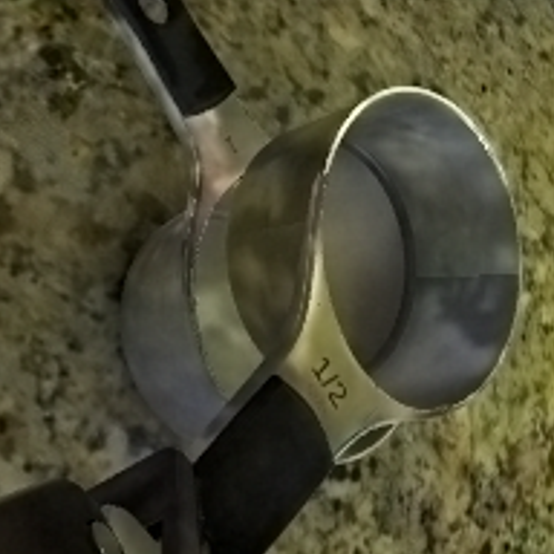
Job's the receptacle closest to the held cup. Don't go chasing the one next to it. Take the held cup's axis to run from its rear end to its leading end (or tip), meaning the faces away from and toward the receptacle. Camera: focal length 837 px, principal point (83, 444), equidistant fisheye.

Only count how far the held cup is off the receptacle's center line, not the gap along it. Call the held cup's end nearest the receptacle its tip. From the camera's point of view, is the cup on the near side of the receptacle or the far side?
The near side.
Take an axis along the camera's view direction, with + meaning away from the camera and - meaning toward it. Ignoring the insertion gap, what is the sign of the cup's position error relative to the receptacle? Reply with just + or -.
-
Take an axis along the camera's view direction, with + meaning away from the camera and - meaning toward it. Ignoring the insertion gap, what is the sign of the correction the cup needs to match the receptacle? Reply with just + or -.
+
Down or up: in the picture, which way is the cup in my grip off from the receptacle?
up
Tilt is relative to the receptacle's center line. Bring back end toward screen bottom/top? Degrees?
Toward screen top, 8°
